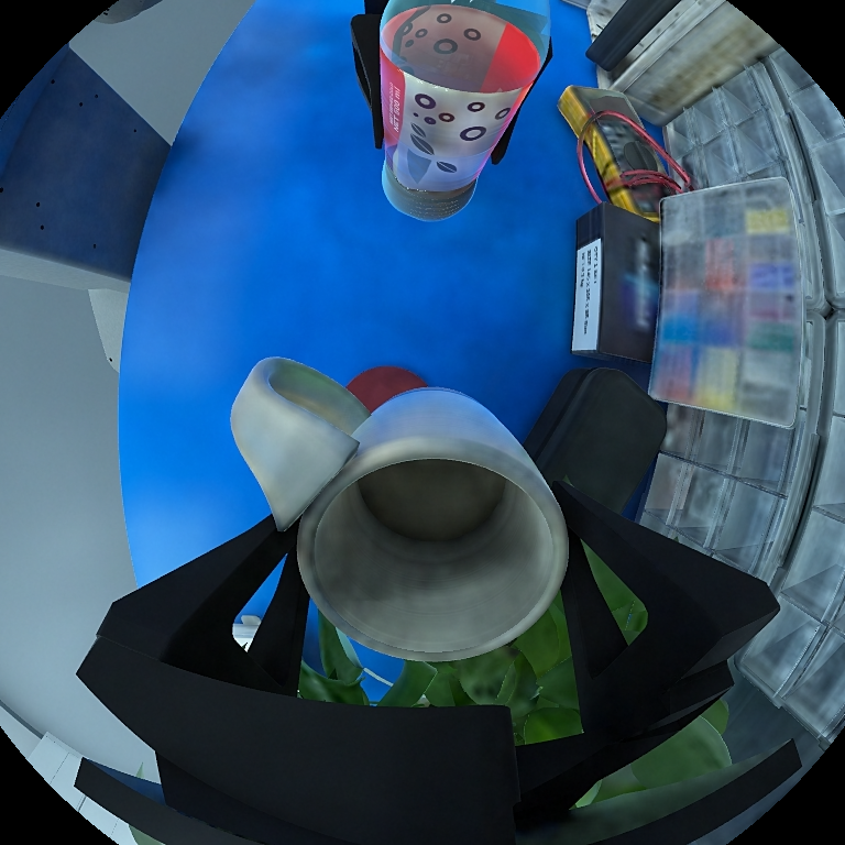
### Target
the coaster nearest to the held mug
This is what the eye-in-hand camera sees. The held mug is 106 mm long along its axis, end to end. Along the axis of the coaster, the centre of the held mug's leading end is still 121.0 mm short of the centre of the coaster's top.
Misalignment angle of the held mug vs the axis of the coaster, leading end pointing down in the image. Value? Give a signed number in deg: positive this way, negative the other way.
-1
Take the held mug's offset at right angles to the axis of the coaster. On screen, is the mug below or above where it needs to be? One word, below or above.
below
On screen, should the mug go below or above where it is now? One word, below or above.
above
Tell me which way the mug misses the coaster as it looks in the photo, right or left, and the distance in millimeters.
Right, 22.6 millimeters
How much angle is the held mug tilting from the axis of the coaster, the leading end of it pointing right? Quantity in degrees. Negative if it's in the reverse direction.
+6
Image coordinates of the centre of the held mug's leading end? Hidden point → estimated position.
(431, 463)
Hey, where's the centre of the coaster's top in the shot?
(387, 418)
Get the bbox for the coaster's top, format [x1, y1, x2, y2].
[336, 366, 438, 468]
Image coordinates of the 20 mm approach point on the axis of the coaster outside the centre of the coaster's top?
(387, 421)
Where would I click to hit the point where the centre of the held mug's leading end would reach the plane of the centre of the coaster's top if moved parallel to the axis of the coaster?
(414, 425)
